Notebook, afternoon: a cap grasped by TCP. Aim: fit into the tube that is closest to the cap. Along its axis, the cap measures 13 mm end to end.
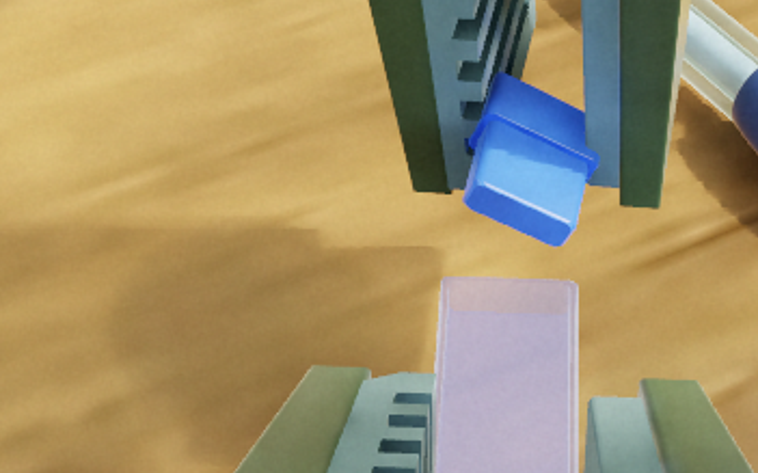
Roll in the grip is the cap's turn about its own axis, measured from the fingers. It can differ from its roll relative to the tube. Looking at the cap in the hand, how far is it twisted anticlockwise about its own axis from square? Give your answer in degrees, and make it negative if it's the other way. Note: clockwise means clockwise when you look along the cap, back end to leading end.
28.0
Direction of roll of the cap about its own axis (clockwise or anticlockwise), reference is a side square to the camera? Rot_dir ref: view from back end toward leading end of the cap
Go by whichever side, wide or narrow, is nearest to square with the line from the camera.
anticlockwise
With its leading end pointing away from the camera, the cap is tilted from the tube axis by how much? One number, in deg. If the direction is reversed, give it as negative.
-0.1
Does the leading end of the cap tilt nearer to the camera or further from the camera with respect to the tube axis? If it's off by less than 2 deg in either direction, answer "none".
none
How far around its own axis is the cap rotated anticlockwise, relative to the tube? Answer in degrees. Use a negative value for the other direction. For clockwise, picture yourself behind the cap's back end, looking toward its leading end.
22.7
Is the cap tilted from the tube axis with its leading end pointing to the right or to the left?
left
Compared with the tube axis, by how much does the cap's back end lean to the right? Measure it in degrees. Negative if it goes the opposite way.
8.4
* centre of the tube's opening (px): (509, 297)
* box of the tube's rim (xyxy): [448, 279, 571, 315]
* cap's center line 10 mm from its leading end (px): (538, 133)
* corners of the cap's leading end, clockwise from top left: (475, 179), (578, 227), (560, 252), (458, 206)
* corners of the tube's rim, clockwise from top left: (448, 279), (571, 283), (568, 315), (448, 311)
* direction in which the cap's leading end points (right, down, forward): [-0.16, 0.83, -0.54]
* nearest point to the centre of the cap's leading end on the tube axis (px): (511, 217)
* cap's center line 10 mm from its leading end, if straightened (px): (521, 131)
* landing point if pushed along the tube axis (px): (516, 297)
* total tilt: 8.4 deg
